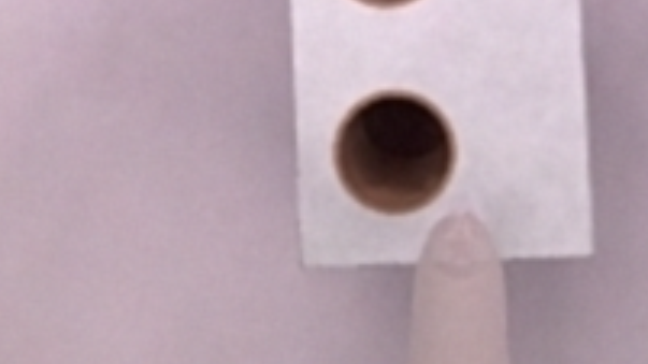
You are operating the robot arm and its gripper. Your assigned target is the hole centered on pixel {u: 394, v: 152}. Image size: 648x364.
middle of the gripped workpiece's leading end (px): [460, 208]
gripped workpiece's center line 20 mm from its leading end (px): [459, 273]
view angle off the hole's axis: 9.2 degrees
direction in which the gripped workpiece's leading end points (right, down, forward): [0.01, -0.11, 0.99]
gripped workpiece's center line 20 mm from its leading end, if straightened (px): [458, 241]
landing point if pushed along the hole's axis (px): [461, 197]
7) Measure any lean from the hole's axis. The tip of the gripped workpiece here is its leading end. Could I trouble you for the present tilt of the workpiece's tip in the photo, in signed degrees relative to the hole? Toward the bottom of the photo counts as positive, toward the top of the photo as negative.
-10.0°
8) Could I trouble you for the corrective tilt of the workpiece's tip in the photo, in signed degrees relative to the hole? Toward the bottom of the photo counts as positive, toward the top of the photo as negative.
+10.0°
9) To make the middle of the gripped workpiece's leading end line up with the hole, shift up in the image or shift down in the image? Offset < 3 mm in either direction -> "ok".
up
